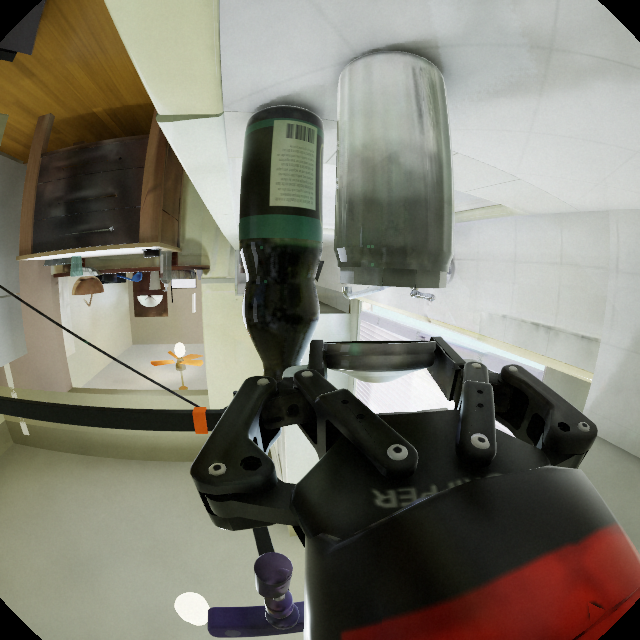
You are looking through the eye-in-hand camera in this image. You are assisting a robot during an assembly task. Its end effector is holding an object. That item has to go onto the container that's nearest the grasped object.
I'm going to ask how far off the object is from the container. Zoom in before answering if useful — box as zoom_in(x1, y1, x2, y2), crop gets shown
zoom_in(260, 250, 490, 480)
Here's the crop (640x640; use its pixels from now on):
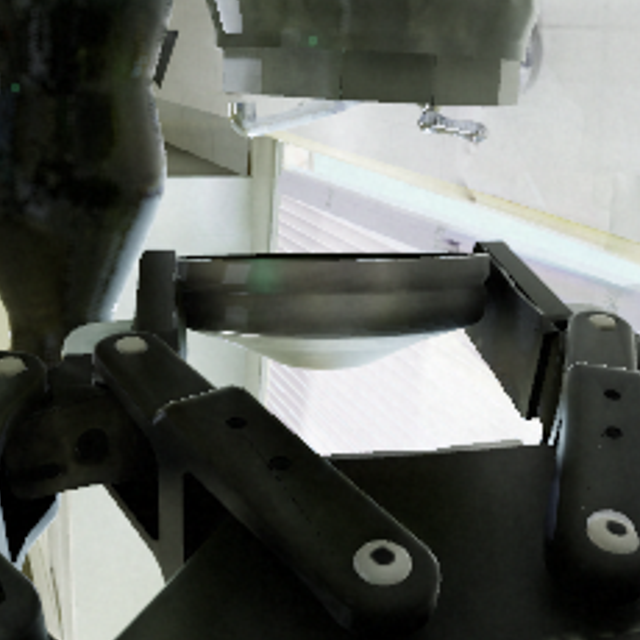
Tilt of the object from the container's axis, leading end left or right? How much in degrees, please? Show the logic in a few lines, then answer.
Leading end at x=326, y=255
20 mm back along its center line: x=326, y=350
If it were straight, that would be at x=319, y=345
The difference has a component of 8.1 px right
At about 4.68 px/mm, that's 8.1 / 4.68 = 1.7 mm
Its tail end leans asin(1.7 / 20) = 5° that way, so its leading end points left
Answer: left, 5 deg
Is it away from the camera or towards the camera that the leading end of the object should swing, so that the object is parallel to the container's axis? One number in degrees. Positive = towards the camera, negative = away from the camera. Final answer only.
+13
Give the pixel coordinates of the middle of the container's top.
x=368, y=96
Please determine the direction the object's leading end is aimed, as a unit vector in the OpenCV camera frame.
[-0.01, -1.00, 0.05]
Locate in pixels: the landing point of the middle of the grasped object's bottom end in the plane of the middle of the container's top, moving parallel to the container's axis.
x=336, y=95
